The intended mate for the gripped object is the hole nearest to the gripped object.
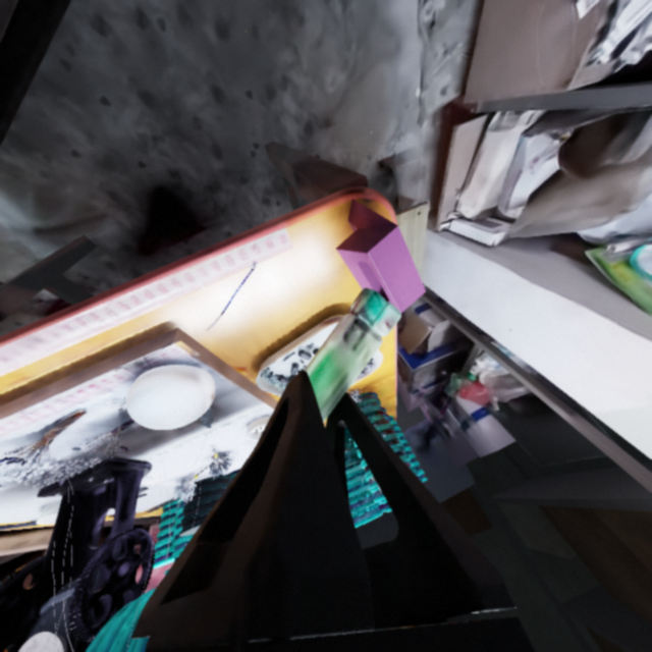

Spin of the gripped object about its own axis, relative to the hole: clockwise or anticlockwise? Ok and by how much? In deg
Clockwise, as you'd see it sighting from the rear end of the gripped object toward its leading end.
anticlockwise, 2°
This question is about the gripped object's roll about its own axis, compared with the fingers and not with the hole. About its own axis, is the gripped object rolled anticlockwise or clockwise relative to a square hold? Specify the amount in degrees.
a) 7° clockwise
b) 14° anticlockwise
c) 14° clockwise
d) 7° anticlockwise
a
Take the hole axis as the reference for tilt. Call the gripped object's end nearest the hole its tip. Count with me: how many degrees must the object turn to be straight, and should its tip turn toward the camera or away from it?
4 degrees, away from the camera.
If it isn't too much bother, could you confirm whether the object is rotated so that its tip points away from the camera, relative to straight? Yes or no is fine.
No
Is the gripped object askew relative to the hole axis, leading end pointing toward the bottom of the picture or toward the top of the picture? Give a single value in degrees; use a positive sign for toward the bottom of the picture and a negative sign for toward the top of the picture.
-13
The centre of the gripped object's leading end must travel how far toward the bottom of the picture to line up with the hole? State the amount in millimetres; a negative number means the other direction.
-12.1
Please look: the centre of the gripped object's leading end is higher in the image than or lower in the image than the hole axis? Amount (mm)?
lower, 12.1 mm
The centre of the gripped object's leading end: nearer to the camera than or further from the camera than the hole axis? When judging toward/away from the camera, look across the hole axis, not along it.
nearer
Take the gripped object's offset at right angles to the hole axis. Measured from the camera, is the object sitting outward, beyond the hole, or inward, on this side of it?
Inward
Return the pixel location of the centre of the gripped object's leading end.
(385, 299)
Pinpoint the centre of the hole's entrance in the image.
(373, 282)
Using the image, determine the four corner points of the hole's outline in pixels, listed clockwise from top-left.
(355, 260), (368, 263), (391, 303), (377, 296)
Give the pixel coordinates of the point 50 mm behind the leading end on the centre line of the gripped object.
(331, 373)
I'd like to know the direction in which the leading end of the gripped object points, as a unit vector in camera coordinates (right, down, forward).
[0.58, -0.81, -0.06]
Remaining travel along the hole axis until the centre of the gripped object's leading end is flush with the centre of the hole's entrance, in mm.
5.5 mm
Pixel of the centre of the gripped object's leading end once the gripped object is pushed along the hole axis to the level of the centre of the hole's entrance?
(393, 293)
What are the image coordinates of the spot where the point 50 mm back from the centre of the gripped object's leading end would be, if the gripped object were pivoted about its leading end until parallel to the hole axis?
(316, 360)
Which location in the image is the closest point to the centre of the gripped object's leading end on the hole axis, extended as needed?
(366, 288)
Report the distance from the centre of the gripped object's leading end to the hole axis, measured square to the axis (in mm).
17.3 mm
